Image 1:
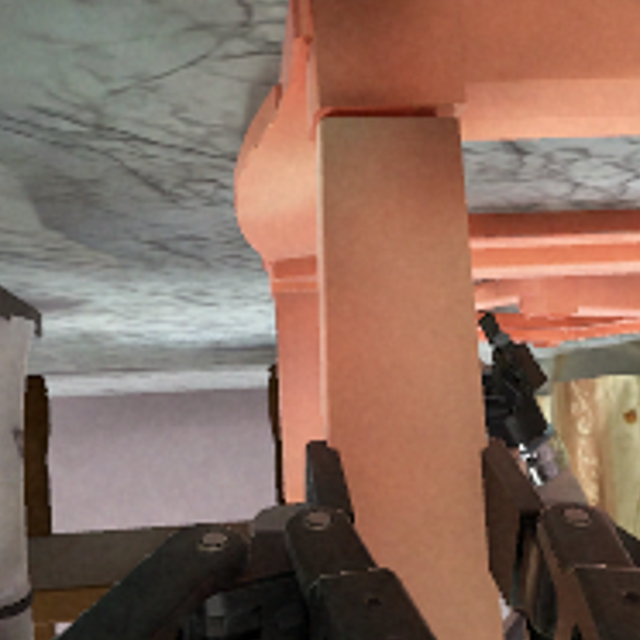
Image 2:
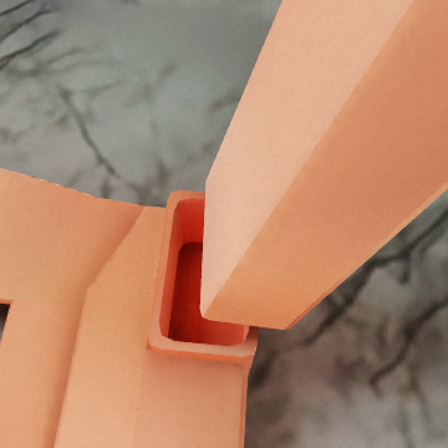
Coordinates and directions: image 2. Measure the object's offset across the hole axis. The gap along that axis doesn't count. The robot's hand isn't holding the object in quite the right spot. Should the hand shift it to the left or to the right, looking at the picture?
It should shift it to the left.
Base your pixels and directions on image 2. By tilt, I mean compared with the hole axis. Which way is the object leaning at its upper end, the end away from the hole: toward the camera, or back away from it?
Back away from it
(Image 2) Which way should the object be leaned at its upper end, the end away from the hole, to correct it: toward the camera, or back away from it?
Toward the camera
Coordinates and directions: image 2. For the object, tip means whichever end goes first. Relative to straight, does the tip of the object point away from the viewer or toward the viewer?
toward
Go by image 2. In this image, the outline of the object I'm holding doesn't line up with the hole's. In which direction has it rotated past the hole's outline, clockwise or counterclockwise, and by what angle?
Counterclockwise, 3°.
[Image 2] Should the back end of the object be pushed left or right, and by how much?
Left, 13°
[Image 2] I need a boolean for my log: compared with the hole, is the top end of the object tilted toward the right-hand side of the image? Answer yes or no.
yes
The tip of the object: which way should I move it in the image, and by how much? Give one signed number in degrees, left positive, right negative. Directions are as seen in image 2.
-13°
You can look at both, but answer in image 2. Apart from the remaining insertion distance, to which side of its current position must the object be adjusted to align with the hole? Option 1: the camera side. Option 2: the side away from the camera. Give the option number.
1
